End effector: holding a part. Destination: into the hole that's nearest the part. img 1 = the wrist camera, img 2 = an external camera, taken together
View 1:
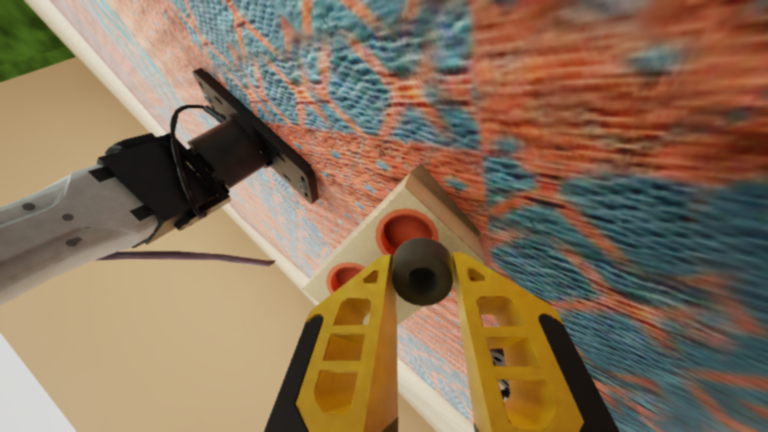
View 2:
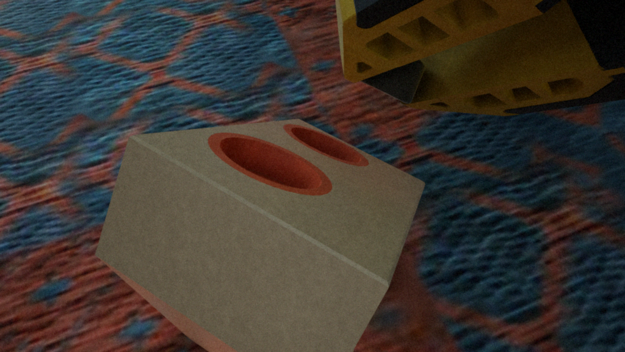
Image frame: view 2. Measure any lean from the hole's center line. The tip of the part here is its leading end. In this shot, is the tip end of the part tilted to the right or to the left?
It's tilted to the left.

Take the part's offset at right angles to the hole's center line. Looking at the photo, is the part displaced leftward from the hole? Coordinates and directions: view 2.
No

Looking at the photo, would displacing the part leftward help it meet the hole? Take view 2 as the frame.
Yes

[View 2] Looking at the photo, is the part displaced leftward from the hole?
No

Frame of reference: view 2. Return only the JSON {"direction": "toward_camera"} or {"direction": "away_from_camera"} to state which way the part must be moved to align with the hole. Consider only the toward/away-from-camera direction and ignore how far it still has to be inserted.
{"direction": "toward_camera"}

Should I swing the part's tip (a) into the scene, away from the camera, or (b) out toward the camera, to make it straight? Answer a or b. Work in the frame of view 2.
a

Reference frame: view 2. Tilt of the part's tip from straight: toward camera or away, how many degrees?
Toward, 3°
